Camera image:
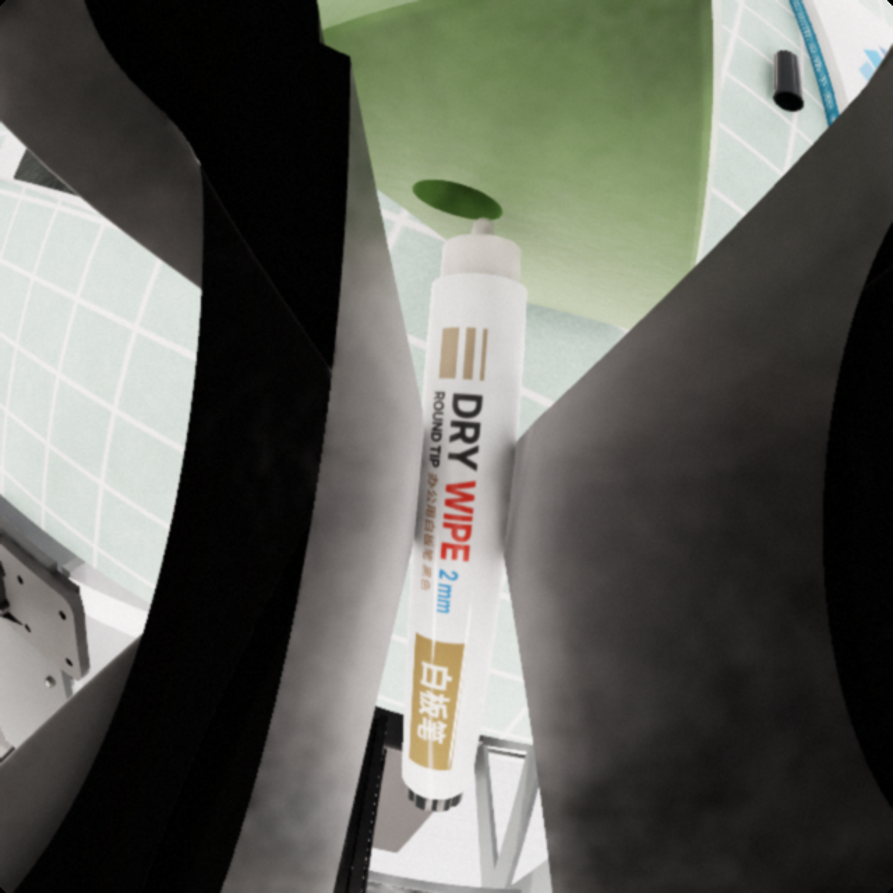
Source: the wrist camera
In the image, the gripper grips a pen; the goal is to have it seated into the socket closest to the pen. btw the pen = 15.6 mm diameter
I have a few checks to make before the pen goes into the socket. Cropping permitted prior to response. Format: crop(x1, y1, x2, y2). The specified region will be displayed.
crop(290, 160, 720, 590)
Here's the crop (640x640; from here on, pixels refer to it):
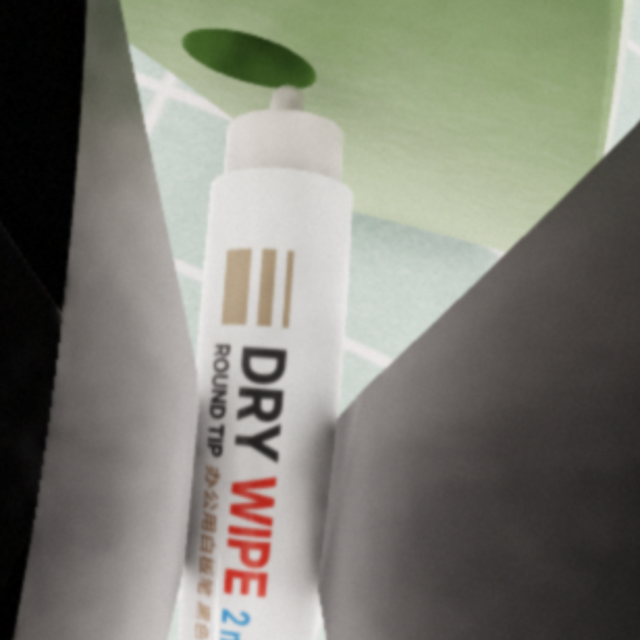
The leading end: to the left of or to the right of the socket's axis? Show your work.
Leading end at [289, 86], socket at [248, 60]
Gap along the axis ≈ 2.7 mm
Pushed straight in, it lands at [295, 66]
Its miss has a component of 46.3 px right
Scale that way ≈ 8.5 px/mm
Offset = 46.3 / 8.5 = 5.4 mm
Answer: Right
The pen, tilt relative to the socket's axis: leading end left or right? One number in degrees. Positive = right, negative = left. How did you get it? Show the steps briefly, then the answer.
Leading end at [289, 86]
50 mm back along its center line: [256, 524]
If it were straight, that would be at [166, 492]
The difference has a component of 87.7 px right
At about 8.72 px/mm, that's 87.7 / 8.72 = 10.1 mm
Its tail end leans asin(10.1 / 50) = 12° that way, so its leading end points left
Answer: -12
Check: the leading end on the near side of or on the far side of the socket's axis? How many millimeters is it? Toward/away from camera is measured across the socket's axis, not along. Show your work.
Leading end at [289, 86], socket at [248, 60]
Gap along the axis ≈ 2.7 mm
Pushed straight in, it lands at [295, 66]
Its miss has a component of 7.9 px to the near side
Scale that way ≈ 2.9 px/mm
Offset = 7.9 / 2.9 = 2.7 mm
Answer: Near side, 2.7 mm
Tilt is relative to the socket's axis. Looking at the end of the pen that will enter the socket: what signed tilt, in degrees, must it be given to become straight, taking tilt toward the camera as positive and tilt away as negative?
9°
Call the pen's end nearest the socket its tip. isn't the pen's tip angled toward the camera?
no
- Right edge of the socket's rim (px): [315, 81]
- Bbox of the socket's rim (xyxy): [181, 28, 315, 89]
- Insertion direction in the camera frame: [0.29, -0.94, -0.19]
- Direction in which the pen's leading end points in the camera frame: [0.08, -1.00, -0.06]
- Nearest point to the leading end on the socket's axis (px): [242, 80]
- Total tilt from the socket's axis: 14°
